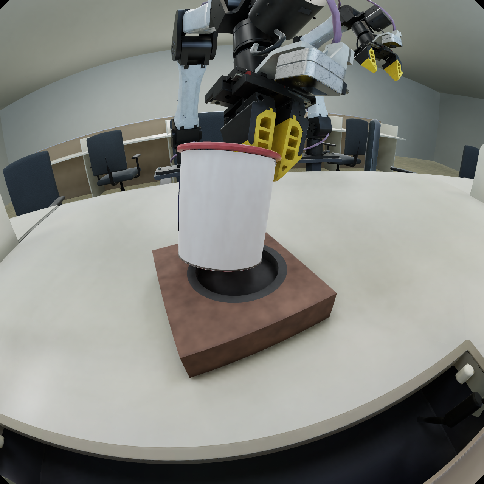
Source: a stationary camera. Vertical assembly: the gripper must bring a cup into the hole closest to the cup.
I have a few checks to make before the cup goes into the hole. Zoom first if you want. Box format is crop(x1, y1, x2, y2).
crop(130, 110, 340, 320)
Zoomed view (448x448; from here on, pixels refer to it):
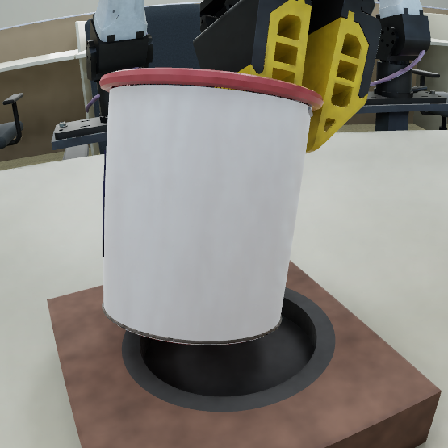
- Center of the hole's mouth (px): (227, 334)
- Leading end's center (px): (191, 311)
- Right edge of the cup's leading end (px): (279, 317)
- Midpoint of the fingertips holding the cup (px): (293, 151)
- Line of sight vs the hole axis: 53°
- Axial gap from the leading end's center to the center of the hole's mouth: 12.2 mm
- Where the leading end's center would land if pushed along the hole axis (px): (194, 333)

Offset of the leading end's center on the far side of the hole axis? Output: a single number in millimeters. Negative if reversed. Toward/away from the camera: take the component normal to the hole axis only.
+3.0

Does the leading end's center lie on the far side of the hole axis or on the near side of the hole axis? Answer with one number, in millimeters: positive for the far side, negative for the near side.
+3.0

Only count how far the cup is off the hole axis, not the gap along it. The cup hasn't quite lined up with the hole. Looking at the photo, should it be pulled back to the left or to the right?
It should be pulled back to the right.

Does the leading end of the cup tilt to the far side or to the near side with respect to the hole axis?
Near side

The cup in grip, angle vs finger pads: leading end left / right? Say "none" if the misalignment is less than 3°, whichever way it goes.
none
